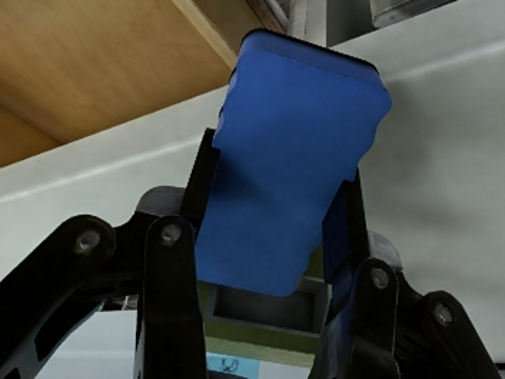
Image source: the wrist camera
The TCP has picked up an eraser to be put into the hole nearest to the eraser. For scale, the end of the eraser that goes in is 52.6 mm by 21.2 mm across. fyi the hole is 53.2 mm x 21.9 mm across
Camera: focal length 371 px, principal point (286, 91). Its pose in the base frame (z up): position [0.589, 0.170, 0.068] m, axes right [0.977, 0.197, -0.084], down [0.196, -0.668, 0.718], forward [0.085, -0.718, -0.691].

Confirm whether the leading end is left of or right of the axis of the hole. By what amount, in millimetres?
Left, 20.3 mm
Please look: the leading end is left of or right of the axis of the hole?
Left
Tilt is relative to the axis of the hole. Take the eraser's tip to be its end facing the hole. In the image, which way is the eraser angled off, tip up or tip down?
Tip down
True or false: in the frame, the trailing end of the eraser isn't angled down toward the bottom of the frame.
True
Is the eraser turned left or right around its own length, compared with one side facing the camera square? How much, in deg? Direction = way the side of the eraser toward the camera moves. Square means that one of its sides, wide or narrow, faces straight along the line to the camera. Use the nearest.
Right, 13°
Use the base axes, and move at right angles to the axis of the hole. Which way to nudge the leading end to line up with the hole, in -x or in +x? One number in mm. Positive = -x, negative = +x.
-21.0
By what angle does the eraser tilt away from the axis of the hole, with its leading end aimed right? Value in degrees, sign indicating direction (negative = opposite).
-3
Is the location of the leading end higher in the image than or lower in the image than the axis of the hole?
Higher
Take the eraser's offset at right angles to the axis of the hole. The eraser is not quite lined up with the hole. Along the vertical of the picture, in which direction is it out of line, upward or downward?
Upward
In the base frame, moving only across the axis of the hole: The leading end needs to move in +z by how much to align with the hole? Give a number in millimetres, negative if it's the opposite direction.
7.9
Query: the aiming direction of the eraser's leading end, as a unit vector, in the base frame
[-0.11, -0.93, 0.35]
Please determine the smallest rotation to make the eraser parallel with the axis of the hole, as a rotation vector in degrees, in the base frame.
[20, -2, 1]
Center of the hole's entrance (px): (273, 298)
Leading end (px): (235, 266)
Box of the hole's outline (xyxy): [211, 262, 328, 335]
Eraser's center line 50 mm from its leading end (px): (269, 183)
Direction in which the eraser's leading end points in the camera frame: [-0.32, 0.85, 0.42]
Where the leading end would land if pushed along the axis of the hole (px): (232, 271)
